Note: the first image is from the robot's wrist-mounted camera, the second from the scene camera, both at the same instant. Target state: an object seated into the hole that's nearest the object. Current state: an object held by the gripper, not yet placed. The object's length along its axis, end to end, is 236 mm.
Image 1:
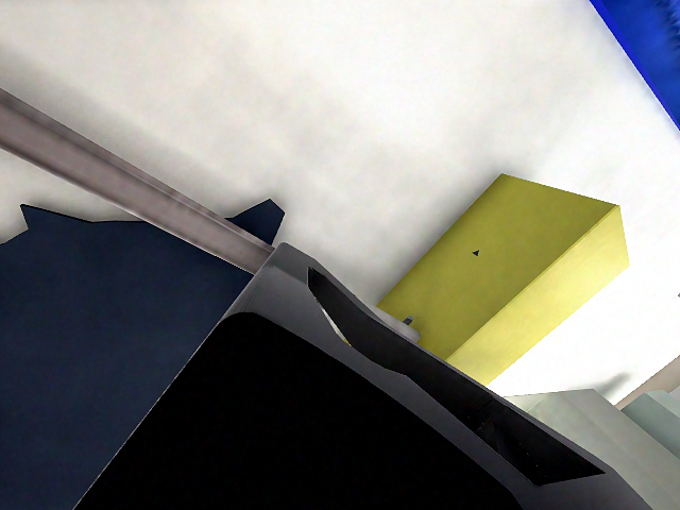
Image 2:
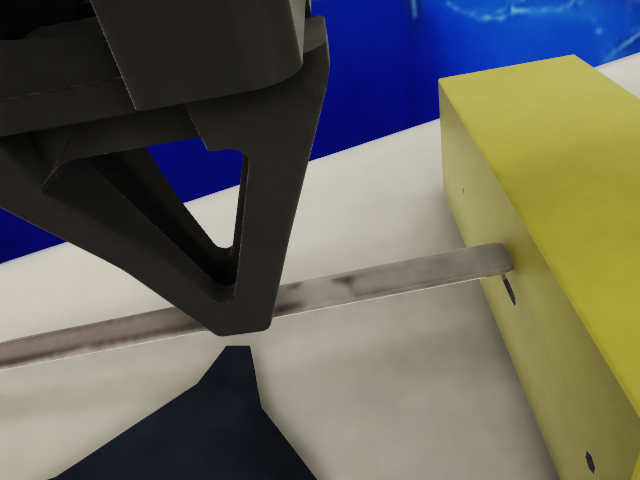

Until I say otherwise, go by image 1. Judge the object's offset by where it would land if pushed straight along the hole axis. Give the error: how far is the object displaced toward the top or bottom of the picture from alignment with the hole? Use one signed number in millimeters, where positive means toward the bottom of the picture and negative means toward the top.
+5 mm
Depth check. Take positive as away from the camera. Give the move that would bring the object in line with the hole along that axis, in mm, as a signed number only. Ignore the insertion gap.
+9
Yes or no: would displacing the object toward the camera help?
No
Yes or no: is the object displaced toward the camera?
Yes
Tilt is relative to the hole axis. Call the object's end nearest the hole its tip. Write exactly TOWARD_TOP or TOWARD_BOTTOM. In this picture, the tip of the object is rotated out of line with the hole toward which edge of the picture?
TOWARD_BOTTOM
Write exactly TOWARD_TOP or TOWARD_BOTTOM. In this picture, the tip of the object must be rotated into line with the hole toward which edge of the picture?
TOWARD_TOP
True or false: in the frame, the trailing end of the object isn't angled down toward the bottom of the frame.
True
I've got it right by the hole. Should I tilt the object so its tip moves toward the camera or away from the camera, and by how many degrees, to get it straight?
Tip away from the camera, 3.7°
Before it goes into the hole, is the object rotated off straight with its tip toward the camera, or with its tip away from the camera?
It's rotated with its tip toward the camera.
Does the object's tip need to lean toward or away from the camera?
It needs to lean away from the camera.
